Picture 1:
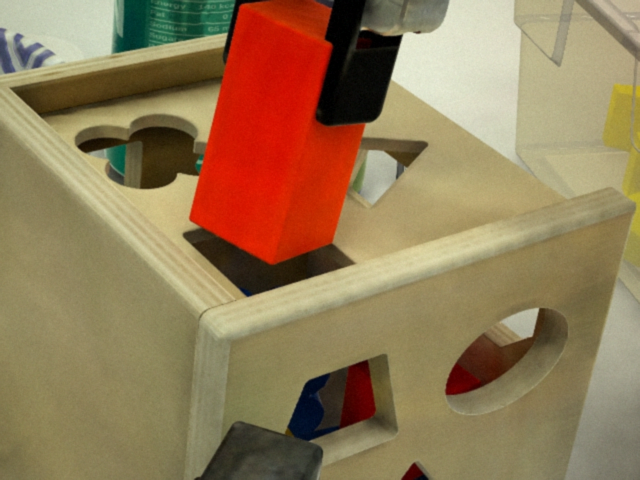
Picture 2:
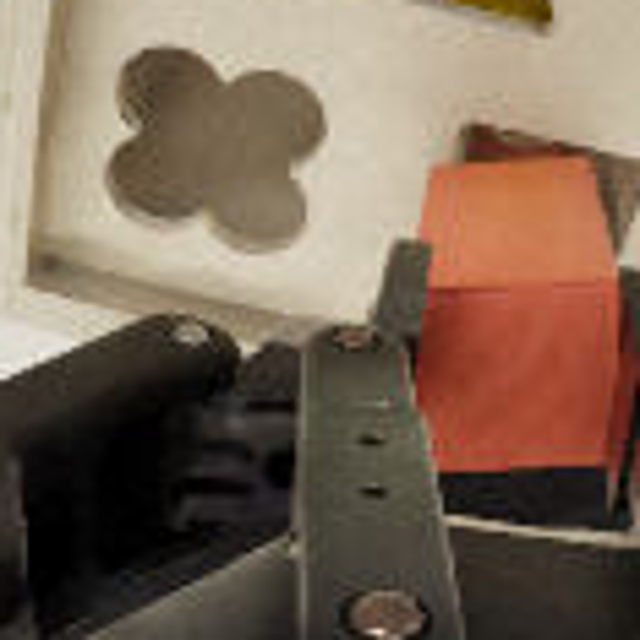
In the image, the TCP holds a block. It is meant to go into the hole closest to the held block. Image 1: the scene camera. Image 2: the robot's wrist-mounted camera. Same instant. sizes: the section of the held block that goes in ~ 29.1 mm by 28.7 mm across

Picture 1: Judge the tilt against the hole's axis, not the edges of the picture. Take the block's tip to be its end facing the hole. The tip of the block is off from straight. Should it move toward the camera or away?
away

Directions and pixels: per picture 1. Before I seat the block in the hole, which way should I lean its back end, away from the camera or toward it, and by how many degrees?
Toward the camera, by 8.4 degrees.

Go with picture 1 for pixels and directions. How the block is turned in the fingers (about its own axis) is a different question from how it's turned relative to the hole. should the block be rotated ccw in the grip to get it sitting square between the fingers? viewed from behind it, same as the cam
no

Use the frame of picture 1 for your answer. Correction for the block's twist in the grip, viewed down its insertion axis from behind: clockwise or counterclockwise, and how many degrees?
Clockwise 11.2°

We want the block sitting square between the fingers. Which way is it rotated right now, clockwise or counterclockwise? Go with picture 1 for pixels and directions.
Right now it's rotated counterclockwise, by 11.2°.

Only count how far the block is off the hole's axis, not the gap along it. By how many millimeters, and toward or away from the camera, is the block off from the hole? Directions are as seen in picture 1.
2.0 mm away from the camera.

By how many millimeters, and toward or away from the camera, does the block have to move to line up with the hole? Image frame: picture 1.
2.0 mm toward the camera.

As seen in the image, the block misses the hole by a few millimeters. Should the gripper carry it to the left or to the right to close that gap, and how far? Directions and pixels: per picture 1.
To the right, 2.9 mm

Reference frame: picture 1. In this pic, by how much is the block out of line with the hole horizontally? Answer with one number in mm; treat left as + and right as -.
+2.9 mm

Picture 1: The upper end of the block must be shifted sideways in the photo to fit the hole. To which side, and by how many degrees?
Left, 7.8°

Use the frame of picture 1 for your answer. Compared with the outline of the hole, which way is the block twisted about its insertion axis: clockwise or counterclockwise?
It's twisted counterclockwise.

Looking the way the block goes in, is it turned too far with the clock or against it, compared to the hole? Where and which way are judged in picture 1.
Against it
